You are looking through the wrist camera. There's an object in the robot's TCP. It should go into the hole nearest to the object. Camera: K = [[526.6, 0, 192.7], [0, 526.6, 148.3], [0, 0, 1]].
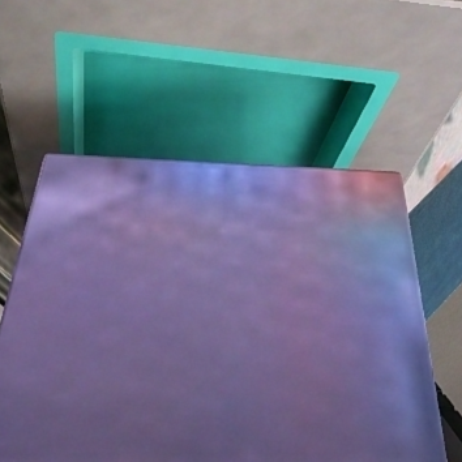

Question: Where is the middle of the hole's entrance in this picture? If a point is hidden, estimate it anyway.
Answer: [200, 165]
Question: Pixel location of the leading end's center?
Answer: [208, 230]
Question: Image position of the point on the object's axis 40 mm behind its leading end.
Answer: [198, 410]
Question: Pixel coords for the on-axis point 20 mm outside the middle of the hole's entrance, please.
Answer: [196, 226]
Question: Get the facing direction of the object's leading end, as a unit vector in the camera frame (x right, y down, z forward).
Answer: [0.06, -0.85, 0.52]
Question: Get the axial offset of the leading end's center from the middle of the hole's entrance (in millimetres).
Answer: 21.3 mm
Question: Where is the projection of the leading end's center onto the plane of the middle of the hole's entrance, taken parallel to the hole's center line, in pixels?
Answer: [211, 165]
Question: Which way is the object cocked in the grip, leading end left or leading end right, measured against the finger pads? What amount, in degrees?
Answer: Left, 1°
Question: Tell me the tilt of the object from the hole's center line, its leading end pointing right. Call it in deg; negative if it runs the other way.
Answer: 0
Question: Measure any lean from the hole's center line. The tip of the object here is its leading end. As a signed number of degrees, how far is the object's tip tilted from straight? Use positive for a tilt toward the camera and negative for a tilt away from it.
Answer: +11°
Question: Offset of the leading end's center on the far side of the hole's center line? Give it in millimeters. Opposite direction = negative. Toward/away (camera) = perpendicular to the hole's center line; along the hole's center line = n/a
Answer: -0.3
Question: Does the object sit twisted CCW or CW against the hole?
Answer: It sits twisted 5° CCW.
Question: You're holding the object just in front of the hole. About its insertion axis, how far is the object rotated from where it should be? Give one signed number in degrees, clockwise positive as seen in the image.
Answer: -5°
